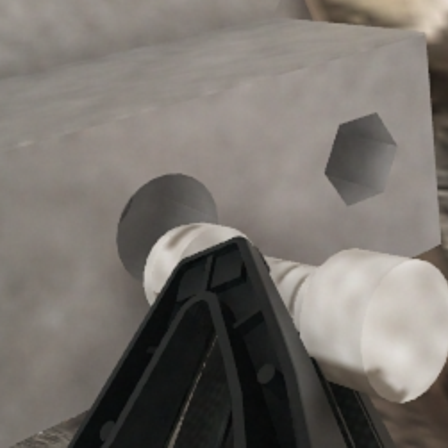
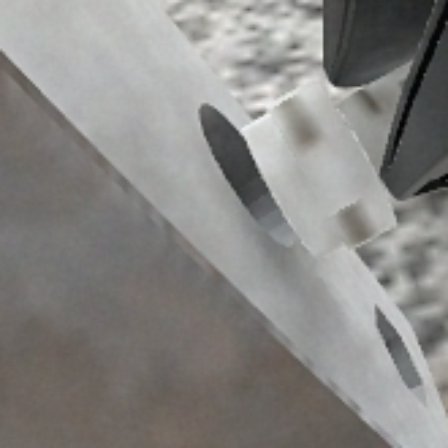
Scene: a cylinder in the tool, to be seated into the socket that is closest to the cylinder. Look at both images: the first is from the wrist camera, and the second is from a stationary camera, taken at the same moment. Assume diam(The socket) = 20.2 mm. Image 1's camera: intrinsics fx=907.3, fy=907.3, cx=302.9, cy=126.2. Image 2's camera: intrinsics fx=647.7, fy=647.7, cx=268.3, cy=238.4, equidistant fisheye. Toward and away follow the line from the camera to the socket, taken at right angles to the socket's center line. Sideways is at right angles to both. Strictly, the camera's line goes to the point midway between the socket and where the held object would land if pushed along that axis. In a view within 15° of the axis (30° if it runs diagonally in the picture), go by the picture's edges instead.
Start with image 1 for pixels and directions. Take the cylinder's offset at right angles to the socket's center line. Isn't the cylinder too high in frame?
No
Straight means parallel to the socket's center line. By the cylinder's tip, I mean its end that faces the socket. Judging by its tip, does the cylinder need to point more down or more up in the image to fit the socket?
up
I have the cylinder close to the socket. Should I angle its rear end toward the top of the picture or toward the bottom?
Bottom
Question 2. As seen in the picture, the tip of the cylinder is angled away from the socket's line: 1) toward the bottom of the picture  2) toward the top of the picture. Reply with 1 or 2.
1
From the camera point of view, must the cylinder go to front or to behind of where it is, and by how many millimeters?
To front, 5.0 mm
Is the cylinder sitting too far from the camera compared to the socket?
Yes
